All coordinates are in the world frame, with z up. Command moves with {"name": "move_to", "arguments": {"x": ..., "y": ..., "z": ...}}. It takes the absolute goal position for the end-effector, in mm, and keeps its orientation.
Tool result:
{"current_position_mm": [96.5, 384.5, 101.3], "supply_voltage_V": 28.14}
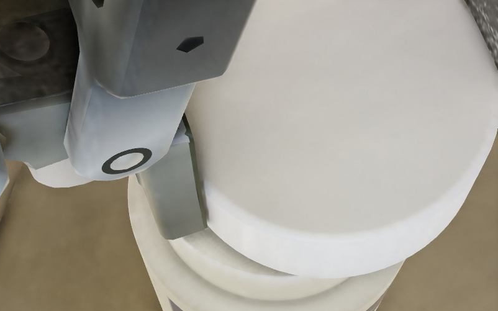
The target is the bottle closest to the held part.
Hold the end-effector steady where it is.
{"name": "move_to", "arguments": {"x": 96.5, "y": 384.5, "z": 101.3}}
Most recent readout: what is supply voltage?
28.14 V
